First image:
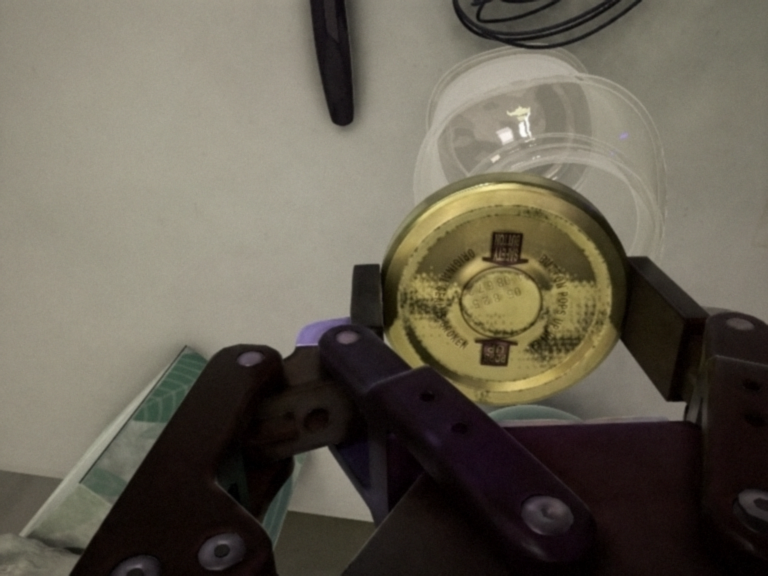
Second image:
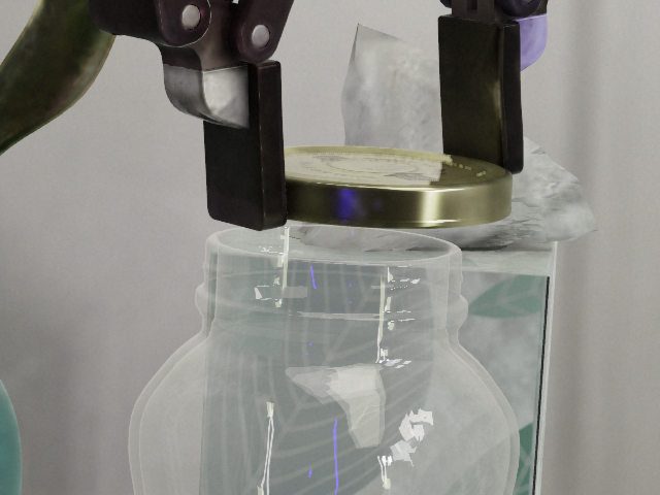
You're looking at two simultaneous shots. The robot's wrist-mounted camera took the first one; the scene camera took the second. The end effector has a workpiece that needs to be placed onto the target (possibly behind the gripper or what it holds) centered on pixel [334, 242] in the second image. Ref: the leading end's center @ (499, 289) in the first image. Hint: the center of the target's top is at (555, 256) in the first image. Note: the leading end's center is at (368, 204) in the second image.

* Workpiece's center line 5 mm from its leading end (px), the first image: (500, 297)
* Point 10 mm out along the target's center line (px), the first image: (561, 271)
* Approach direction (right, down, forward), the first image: [0.11, -0.45, 0.89]
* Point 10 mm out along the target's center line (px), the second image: (336, 198)
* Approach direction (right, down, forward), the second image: [-0.05, 0.99, 0.15]
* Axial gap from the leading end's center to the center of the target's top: 6.9 mm
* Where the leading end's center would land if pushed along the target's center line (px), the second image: (367, 234)
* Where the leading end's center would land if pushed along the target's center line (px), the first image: (497, 278)
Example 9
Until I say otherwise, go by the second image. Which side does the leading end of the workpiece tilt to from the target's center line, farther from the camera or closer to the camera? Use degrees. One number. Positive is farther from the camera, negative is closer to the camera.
+1
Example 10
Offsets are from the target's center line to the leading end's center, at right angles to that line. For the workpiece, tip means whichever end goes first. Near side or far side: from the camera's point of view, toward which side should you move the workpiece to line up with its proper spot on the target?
Near side
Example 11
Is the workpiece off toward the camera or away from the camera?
away from the camera
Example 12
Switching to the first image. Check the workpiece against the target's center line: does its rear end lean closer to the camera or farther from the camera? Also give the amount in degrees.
1 degree closer
